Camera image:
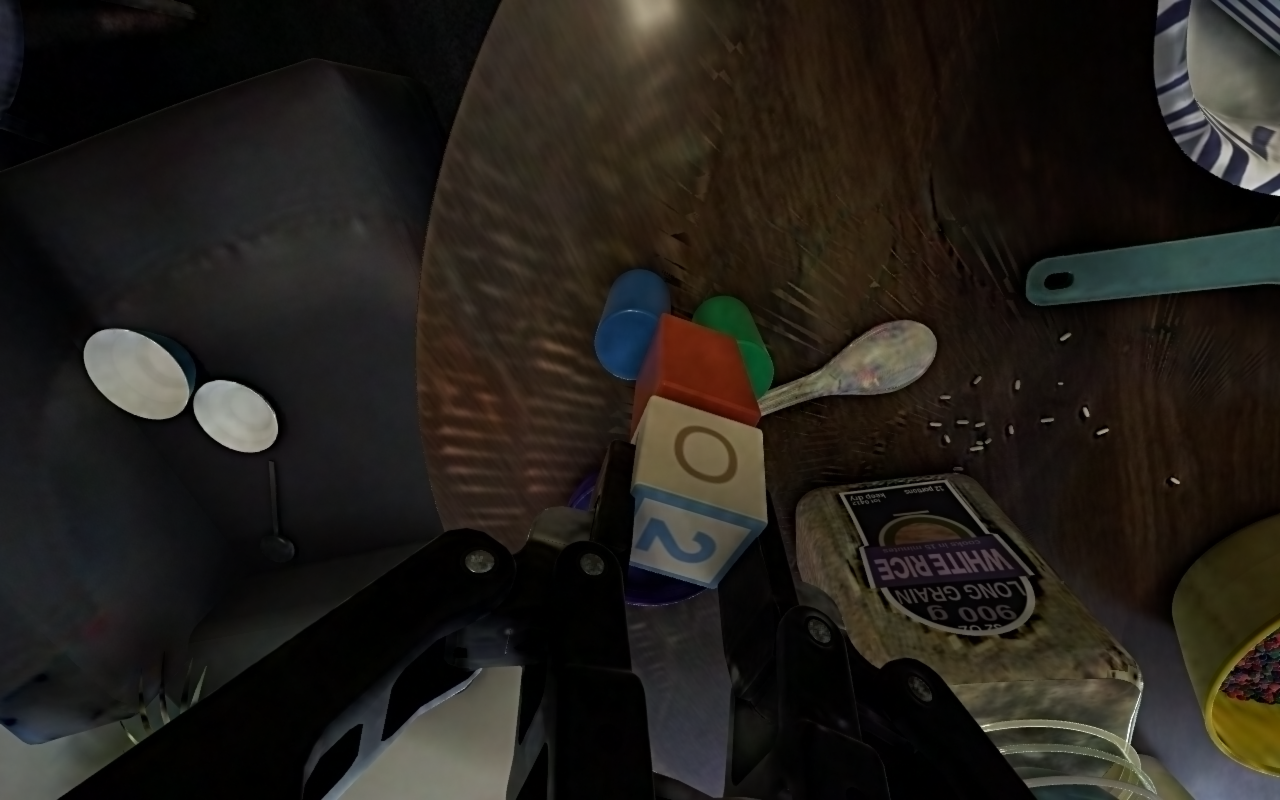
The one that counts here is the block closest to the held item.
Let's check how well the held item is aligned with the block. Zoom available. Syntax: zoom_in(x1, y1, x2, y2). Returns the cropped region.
zoom_in(530, 320, 820, 610)
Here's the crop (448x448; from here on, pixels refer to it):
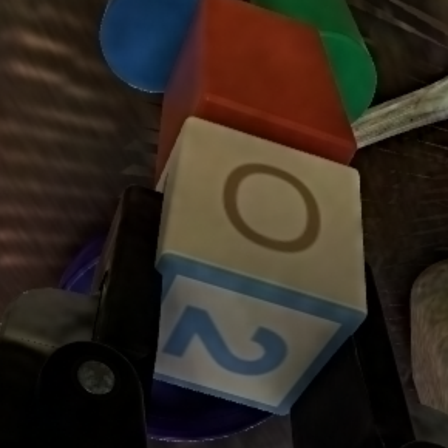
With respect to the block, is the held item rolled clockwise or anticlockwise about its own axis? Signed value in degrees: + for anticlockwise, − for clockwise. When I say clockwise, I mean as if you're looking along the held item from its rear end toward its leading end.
1
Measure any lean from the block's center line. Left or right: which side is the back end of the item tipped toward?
Left
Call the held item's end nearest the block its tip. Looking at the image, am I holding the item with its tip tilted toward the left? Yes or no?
No
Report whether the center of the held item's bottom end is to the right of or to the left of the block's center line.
Left
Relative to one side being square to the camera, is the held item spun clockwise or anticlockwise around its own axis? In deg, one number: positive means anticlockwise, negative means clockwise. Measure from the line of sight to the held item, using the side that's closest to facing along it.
-17
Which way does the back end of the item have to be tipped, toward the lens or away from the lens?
Toward the lens
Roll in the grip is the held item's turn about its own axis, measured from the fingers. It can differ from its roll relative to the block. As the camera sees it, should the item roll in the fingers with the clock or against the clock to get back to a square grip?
with the clock
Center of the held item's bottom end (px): [243, 198]
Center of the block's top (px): [251, 187]
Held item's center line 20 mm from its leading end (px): [235, 288]
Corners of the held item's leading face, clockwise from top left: [187, 110], [361, 166], [290, 273], [137, 226]
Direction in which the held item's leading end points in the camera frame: [0.13, -0.65, 0.75]
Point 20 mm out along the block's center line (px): [256, 253]
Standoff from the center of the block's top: 4.8 mm
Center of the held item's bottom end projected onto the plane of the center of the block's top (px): [242, 184]
